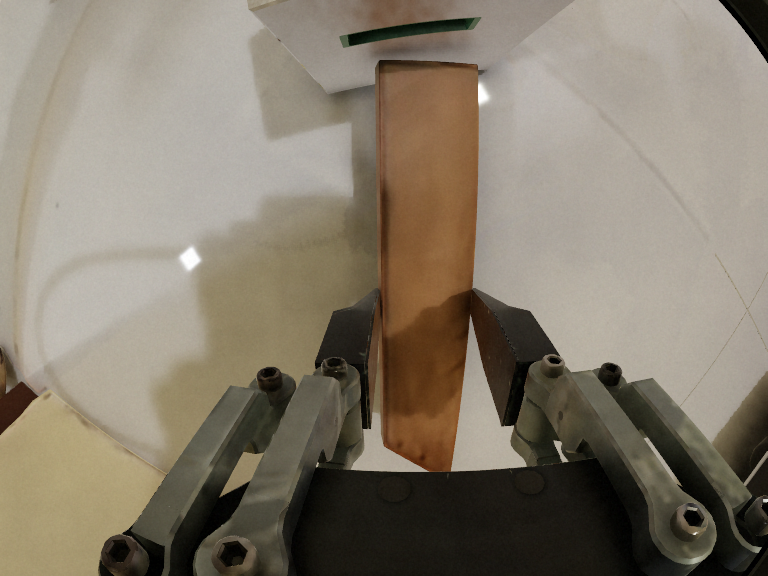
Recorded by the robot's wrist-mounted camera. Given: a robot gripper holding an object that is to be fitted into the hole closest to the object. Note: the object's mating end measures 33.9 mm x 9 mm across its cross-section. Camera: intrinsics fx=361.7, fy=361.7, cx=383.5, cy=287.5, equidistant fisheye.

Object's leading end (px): [426, 62]
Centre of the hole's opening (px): [410, 30]
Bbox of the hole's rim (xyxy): [346, 18, 475, 46]
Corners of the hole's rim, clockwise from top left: [346, 35], [475, 18], [467, 29], [349, 46]
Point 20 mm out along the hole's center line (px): [424, 95]
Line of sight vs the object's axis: 74.1 degrees
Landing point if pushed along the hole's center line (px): [424, 50]
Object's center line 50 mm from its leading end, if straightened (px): [453, 203]
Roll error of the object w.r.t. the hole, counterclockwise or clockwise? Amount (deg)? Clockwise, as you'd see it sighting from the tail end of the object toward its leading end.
Clockwise, 9.5 degrees
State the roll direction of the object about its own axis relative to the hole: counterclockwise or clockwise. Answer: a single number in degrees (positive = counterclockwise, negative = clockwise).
-9.5
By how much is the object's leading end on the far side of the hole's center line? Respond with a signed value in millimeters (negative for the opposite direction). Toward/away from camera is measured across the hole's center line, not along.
+24.3
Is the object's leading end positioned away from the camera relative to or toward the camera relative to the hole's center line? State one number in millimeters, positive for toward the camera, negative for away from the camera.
-24.3
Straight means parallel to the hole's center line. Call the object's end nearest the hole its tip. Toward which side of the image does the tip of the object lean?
Right
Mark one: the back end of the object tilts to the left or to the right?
left
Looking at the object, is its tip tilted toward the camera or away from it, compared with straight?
away
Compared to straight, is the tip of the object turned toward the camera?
No
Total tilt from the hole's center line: 10.2 degrees
